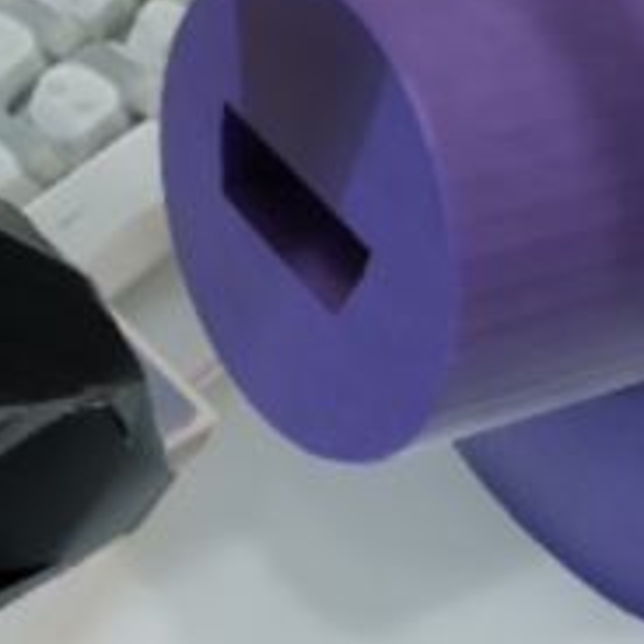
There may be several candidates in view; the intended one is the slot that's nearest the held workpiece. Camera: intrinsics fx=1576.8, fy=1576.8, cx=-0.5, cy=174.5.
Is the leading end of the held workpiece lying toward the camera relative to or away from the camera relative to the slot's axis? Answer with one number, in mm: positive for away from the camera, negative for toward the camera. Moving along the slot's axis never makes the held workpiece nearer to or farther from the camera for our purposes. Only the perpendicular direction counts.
-10.5
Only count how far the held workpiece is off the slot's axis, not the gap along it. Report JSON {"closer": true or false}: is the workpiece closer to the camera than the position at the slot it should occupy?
{"closer": true}
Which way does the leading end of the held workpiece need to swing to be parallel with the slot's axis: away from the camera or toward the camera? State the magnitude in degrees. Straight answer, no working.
3° away
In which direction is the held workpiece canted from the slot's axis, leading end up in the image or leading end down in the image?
Up
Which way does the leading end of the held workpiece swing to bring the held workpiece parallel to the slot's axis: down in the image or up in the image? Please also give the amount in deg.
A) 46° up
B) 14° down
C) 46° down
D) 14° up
B
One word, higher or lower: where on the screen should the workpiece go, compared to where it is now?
higher
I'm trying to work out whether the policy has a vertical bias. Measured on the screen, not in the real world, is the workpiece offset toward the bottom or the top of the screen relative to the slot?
Bottom
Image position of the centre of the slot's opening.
[284, 212]
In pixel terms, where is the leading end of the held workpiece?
[131, 359]
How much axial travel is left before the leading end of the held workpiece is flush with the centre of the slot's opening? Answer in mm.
23.3 mm
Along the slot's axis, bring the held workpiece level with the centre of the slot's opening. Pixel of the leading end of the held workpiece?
[373, 296]
